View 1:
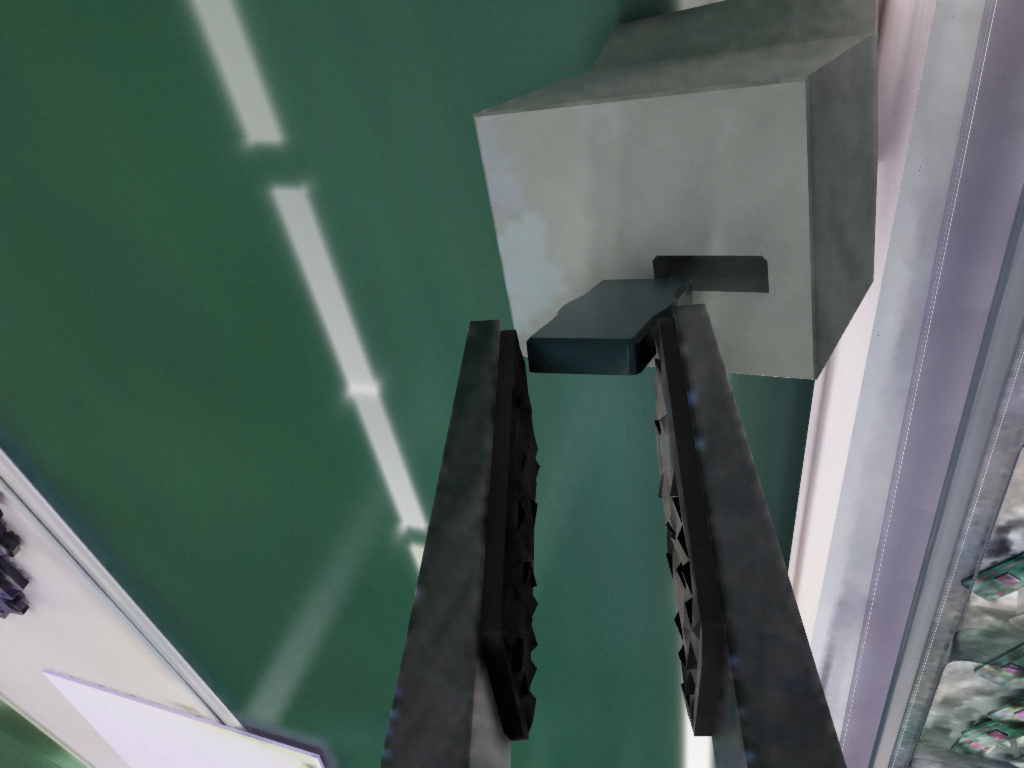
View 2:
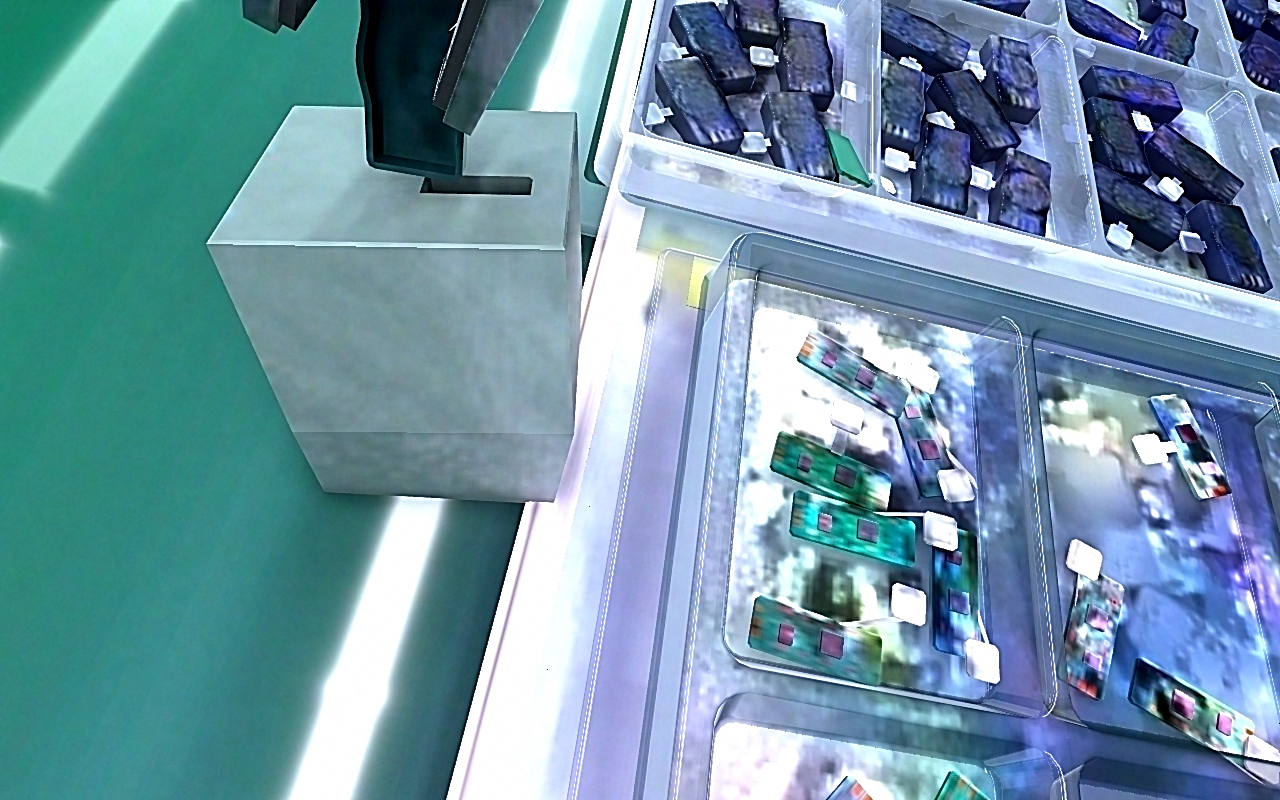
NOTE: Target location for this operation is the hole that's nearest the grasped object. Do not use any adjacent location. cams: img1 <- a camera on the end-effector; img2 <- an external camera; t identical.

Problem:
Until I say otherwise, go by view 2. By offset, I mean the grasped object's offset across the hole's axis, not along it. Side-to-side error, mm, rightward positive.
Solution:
-9.3 mm
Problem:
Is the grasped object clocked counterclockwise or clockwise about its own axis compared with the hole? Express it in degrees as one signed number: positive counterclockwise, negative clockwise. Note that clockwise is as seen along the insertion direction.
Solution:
-1
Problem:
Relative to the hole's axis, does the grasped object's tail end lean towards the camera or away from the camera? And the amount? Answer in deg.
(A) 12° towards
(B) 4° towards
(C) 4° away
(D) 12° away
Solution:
C
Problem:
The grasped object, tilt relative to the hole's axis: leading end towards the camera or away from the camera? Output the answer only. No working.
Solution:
towards
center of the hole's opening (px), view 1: (708, 273)
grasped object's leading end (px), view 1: (646, 291)
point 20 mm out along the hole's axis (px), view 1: (658, 323)
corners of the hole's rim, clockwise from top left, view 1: (651, 255), (767, 255), (769, 292), (655, 289)
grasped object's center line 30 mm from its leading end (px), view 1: (586, 349)
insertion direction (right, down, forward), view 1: [0.52, -0.44, 0.73]
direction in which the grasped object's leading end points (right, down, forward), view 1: [0.40, -0.34, 0.85]
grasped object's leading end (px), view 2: (417, 169)
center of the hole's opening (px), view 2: (477, 184)
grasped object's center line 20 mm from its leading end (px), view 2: (418, 42)
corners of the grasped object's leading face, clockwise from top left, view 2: (373, 155), (466, 171), (461, 183), (366, 167)
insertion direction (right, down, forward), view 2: [-0.03, 0.69, 0.73]
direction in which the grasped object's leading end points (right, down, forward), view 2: [-0.19, 0.75, 0.63]
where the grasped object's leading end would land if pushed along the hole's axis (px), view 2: (421, 189)
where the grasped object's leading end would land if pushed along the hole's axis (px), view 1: (655, 283)
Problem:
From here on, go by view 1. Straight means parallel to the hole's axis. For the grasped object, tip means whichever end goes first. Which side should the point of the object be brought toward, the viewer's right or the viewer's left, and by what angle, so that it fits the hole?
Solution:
The viewer's right, 8°
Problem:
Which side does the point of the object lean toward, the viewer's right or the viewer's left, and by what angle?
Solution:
The viewer's left, 8°
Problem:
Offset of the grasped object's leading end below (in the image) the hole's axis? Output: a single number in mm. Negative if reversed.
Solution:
3.7
